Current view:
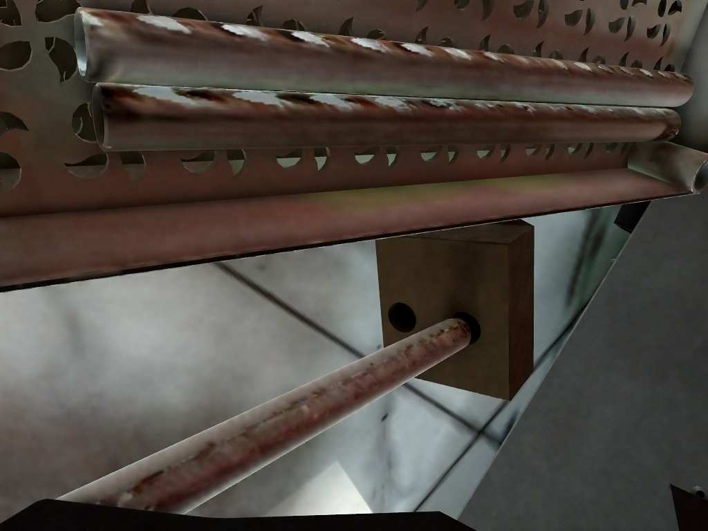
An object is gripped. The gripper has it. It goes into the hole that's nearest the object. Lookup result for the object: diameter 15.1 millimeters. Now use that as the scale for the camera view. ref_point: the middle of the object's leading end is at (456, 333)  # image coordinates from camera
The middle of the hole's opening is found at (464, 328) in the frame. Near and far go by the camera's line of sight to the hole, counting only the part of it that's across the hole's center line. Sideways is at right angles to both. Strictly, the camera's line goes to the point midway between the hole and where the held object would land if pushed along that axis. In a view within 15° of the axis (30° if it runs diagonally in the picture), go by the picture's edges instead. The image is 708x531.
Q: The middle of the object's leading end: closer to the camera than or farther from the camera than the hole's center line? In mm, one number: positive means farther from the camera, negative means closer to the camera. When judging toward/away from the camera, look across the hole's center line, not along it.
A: 3.3

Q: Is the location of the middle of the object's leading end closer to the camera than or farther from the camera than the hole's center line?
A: Farther

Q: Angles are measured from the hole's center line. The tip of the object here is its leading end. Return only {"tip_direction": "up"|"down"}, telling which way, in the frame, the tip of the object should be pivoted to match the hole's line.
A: {"tip_direction": "up"}

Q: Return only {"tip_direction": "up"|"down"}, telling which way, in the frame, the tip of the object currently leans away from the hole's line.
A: {"tip_direction": "down"}

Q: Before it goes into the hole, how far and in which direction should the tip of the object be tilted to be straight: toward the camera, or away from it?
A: 7.9° toward the camera

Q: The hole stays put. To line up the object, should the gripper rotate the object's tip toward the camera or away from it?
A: Rotate the tip 7.9° toward the camera.

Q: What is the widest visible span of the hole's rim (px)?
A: 36 px

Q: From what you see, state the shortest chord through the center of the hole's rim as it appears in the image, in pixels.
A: 29 px

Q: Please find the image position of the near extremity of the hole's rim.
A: (475, 318)

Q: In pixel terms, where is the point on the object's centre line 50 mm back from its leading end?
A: (403, 360)

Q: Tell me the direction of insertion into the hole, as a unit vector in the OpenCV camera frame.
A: [0.58, -0.28, 0.77]

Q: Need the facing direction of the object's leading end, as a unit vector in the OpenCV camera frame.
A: [0.56, -0.12, 0.82]

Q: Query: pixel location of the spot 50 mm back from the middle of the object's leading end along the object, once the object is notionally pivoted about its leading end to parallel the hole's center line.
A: (401, 380)

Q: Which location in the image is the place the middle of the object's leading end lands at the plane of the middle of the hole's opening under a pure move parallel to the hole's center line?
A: (458, 331)
